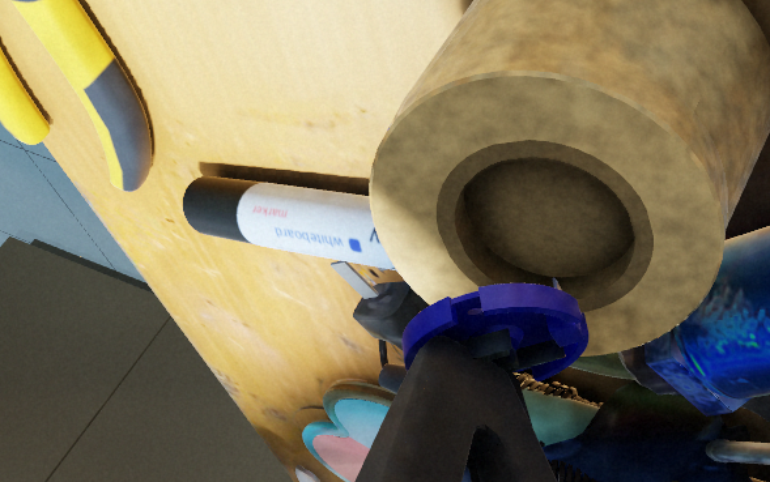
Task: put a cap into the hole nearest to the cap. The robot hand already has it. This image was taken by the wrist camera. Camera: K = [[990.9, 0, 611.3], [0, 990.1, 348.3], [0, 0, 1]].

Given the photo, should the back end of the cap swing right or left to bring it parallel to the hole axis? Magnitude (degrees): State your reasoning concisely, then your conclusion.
Leading end at x=489, y=302
10 mm back along its center line: x=499, y=361
If it were straight, that would be at x=473, y=349
The difference has a component of 28.5 px right
At about 6.94 px/mm, that's 28.5 / 6.94 = 4.1 mm
Its back end leans asin(4.1 / 10) = 24° that way, so its leading end points left
Answer: Left, 24°

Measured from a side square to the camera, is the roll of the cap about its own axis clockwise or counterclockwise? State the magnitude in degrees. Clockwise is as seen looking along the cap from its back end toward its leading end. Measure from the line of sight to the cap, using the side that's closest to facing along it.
Counterclockwise, 14°

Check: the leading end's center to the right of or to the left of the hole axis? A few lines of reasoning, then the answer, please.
Leading end at x=489, y=302, hole at x=544, y=233
Gap along the axis ≈ 17.5 mm
Pushed straight in, it lands at x=513, y=230
Its miss has a component of 30.5 px left
Scale that way ≈ 6.19 px/mm
Offset = 30.5 / 6.19 = 4.9 mm
Answer: Left

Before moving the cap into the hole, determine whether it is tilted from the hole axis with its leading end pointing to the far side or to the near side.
Near side

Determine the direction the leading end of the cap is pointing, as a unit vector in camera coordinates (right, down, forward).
[-0.21, -0.88, 0.43]
